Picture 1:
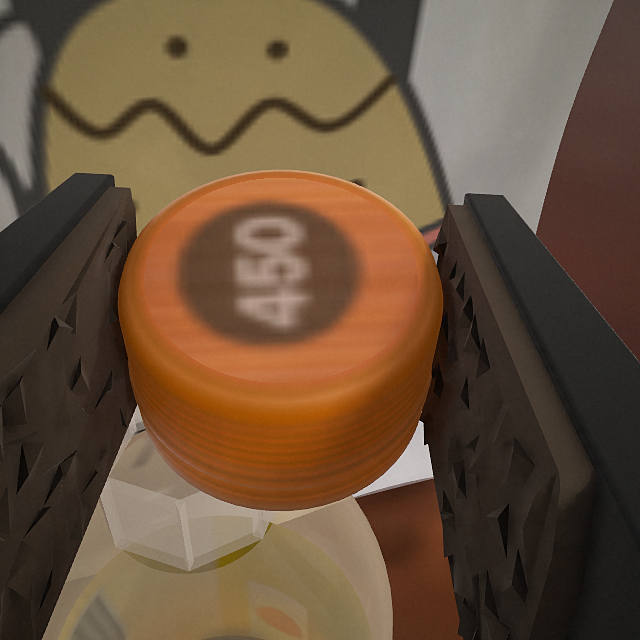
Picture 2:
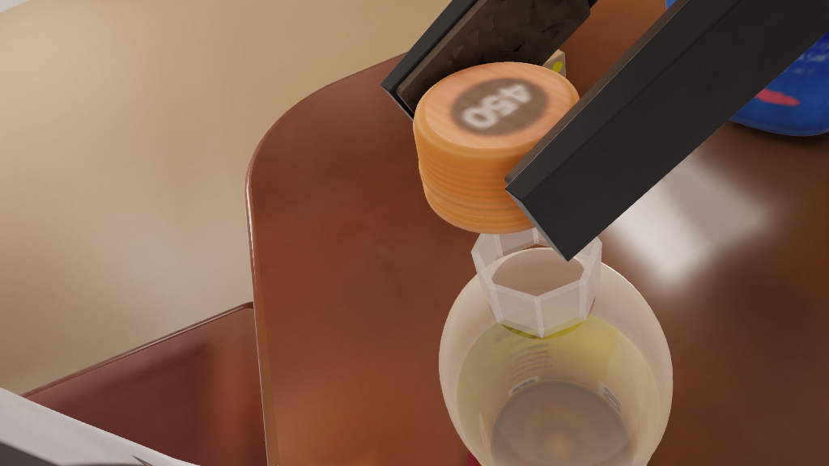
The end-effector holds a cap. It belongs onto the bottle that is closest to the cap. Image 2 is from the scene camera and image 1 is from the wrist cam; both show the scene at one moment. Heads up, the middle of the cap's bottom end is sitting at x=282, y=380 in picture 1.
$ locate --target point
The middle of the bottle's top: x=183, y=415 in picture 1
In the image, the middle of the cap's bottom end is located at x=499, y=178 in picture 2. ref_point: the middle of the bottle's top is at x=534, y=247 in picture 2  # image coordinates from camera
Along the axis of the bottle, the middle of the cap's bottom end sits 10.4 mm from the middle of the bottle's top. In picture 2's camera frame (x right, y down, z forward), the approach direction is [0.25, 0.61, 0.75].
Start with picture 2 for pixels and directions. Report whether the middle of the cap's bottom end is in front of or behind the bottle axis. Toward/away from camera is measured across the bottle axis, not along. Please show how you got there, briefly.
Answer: Picture 2: leading end at x=499, y=178, bottle at x=534, y=247
Picture 1: leading end at x=282, y=380, bottle at x=183, y=415
Let g be the gap along the axis, d the offset away from picture 2's camera, and s the offset to the right in picture 2
s ≈ -4.9 mm
In picture 2 it looks 15.2 mm out along the axis: 0.59 g + 0.81 d + 0.03 s = 15.2
In picture 1 it looks 2.2 mm out along the axis: 0.6 g - 0.59 d - 0.54 s = 2.2
Solving: g = 10.4 mm, d = 11.4 mm
Answer: Behind

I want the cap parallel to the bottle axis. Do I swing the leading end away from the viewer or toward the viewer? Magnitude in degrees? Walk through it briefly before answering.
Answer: If it were straight, the cap would be seen about 44° from end-on
It's seen about 47° from end-on
Its upper end leans 47 - 44 = 3° away from the viewer, so its leading end points toward the viewer
Answer: 3° away

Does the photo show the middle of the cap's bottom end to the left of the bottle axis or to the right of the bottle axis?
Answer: Left

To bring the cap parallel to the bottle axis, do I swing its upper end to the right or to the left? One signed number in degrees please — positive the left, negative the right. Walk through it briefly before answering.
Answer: Leading end at x=499, y=178
10 mm back along its center line: x=496, y=140
If it were straight, that would be at x=492, y=143
The difference has a component of 4.5 px to the right
At about 5.21 px/mm, that's 4.5 / 5.21 = 0.9 mm
Its upper end leans asin(0.9 / 10) = 5° that way, so its leading end points to the left
Answer: 5
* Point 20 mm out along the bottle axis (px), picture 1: x=168, y=301
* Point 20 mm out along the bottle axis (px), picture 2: x=526, y=182
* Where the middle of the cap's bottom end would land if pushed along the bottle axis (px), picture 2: x=504, y=210
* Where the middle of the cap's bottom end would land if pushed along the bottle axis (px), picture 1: x=281, y=434

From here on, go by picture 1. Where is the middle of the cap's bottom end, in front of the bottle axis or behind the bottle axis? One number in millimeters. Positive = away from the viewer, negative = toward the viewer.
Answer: -3.9

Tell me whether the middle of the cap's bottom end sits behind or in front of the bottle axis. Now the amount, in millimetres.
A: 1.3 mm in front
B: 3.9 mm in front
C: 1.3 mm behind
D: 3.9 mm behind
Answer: B
